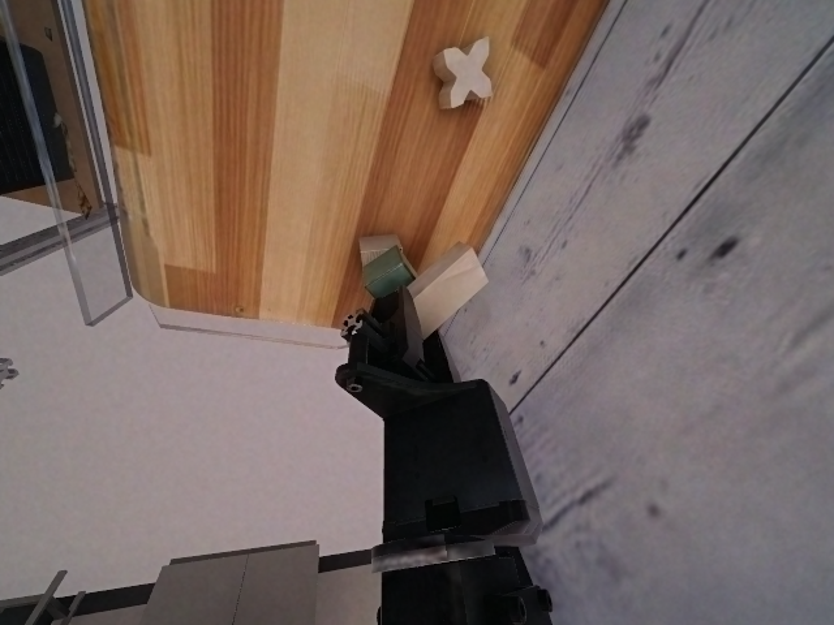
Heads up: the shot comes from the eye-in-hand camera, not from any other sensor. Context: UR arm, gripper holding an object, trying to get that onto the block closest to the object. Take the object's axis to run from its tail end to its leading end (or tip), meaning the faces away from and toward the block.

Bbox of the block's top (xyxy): [363, 260, 426, 316]
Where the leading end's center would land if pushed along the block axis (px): (411, 294)
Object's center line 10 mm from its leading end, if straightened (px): (418, 314)
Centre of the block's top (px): (396, 290)
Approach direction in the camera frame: [-0.21, -0.58, 0.79]
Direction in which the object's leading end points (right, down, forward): [-0.45, -0.46, 0.76]
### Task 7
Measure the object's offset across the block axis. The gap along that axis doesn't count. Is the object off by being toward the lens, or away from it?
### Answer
Away from the lens, 6.9 mm.
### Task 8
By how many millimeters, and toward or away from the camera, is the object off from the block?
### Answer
6.9 mm away from the camera.
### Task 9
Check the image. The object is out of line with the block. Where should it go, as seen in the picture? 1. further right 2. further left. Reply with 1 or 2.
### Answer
2
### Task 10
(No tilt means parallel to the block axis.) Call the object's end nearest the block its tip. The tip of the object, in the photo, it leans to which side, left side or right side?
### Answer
left
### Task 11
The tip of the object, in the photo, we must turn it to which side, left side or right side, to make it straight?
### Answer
right
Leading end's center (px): (415, 305)
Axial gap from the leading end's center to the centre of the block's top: 12.6 mm
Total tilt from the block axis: 16°
